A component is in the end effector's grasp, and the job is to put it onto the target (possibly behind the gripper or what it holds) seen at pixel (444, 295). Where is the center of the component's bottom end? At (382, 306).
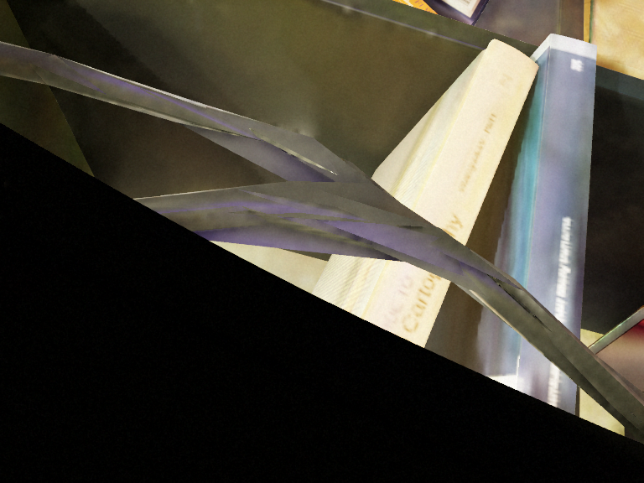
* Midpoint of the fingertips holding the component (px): (313, 468)
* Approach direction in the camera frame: [0.96, 0.26, 0.09]
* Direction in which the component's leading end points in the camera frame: [0.86, 0.50, 0.09]
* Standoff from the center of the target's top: 36.1 mm
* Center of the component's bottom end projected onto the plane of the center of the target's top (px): (442, 322)
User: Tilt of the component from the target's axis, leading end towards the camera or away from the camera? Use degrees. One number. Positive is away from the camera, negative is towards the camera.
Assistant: 1
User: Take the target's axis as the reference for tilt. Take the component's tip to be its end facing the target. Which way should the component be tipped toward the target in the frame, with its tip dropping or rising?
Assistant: rising
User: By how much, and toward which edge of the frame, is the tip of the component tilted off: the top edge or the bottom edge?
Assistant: 15° toward the bottom edge
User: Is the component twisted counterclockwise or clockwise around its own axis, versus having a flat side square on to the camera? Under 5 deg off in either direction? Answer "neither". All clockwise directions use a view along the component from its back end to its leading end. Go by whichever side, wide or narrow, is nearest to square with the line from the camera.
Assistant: Counterclockwise
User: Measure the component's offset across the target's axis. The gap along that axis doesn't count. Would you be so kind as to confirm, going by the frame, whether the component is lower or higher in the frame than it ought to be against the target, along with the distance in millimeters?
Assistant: Lower, 15.1 mm
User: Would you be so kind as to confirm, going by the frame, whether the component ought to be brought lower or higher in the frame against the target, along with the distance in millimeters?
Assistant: Higher, 15.1 mm
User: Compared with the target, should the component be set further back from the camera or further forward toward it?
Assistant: Further back
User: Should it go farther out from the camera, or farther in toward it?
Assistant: Farther out from the camera, 7.2 mm.
